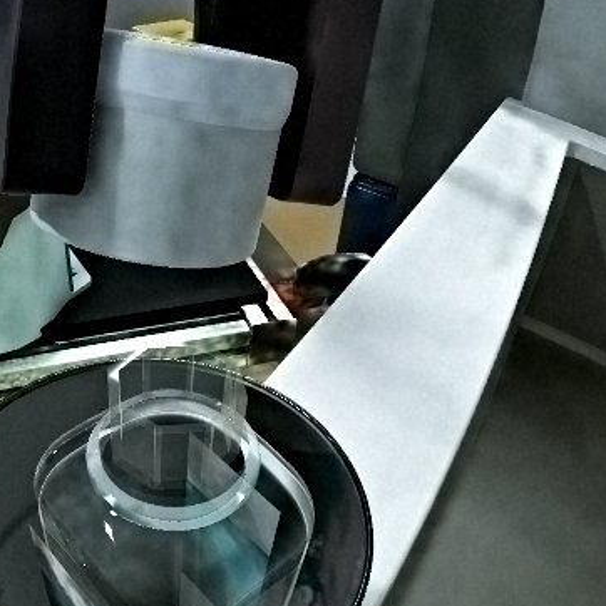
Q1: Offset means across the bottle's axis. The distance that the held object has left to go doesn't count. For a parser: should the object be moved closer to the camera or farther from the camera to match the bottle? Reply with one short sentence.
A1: It should be moved farther from the camera.
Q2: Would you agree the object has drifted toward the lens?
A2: Yes
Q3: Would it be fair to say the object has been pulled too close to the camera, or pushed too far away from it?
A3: pulled
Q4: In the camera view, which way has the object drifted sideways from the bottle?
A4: To the left
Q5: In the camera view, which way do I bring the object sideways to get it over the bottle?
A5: To the right
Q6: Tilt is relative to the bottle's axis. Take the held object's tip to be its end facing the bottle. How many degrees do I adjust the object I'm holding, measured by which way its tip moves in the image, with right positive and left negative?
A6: 9°
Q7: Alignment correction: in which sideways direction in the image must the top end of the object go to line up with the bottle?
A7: Left
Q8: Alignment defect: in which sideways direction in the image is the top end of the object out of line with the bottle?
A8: Right
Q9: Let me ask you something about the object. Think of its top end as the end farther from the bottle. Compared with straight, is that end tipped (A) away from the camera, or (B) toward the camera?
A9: A
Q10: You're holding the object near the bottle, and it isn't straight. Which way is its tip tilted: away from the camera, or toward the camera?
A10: toward
